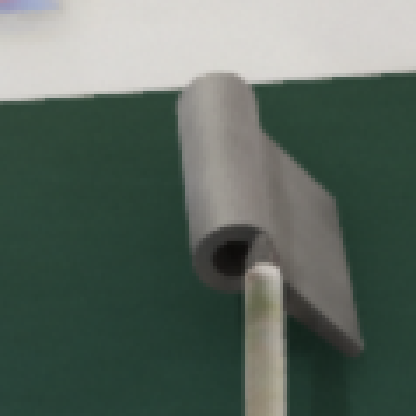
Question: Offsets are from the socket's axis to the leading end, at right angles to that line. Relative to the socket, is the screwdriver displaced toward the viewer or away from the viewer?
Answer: Toward the viewer
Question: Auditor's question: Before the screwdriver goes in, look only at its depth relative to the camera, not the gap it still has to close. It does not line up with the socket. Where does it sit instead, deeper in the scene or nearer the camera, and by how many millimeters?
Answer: Nearer the camera, 5.4 mm
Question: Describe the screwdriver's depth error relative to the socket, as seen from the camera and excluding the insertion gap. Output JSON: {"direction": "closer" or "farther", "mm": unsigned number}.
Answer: {"direction": "closer", "mm": 5.4}
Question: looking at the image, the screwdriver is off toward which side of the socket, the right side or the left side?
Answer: the right side
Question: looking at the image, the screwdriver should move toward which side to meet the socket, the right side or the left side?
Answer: the left side
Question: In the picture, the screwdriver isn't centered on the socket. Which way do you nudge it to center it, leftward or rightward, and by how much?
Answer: Leftward, 4.7 mm
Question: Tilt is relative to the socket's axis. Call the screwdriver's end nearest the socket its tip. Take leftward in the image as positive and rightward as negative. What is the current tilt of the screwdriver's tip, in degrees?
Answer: -4°
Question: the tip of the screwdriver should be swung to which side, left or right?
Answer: left
